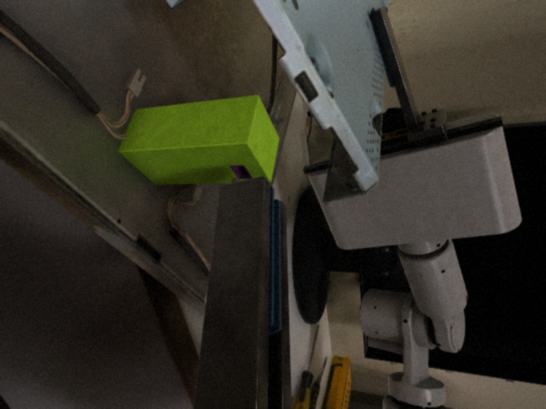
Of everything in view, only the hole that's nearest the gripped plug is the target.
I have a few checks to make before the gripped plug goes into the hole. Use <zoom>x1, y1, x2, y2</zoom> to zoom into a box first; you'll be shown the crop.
<zoom>180, 120, 280, 220</zoom>
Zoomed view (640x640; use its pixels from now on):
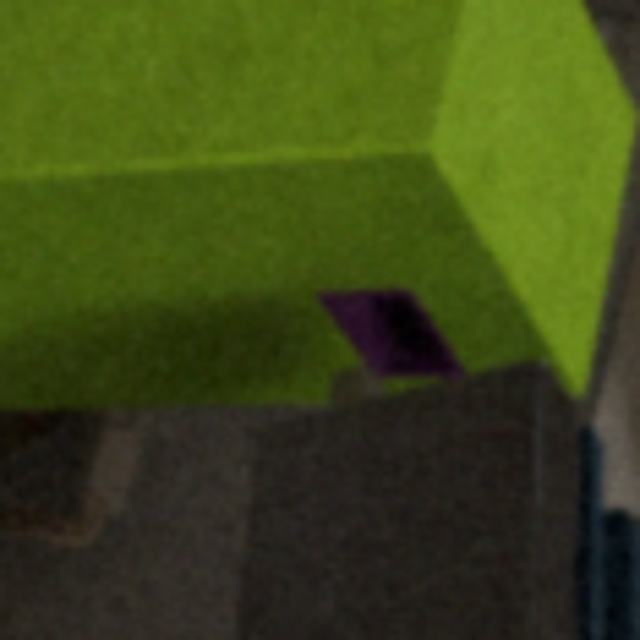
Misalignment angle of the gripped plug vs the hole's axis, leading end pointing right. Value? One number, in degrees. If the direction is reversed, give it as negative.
-3
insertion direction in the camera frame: [0.16, -0.89, 0.43]
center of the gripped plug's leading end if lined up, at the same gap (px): [374, 416]
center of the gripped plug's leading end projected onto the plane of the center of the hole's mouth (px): [396, 310]
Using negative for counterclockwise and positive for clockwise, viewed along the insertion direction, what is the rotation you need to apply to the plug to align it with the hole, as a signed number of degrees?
+16°
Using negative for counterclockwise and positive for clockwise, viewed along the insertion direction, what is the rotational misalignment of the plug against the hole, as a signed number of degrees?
-16°
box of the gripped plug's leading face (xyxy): [330, 361, 423, 423]
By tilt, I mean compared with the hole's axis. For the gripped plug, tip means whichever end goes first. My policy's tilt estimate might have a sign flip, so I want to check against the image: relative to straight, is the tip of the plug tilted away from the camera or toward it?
The tip is tilted away from the camera.
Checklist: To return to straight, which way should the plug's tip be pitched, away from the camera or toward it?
The tip should be pitched 7° toward the camera.
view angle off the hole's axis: 60°
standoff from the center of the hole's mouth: 7 mm
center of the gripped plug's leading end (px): [377, 393]
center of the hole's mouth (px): [393, 335]
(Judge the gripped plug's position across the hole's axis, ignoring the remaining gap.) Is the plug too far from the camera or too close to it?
Too close to the camera, by 3 mm.
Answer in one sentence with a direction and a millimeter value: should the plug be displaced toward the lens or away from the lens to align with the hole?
It should be displaced 3 mm away from the lens.
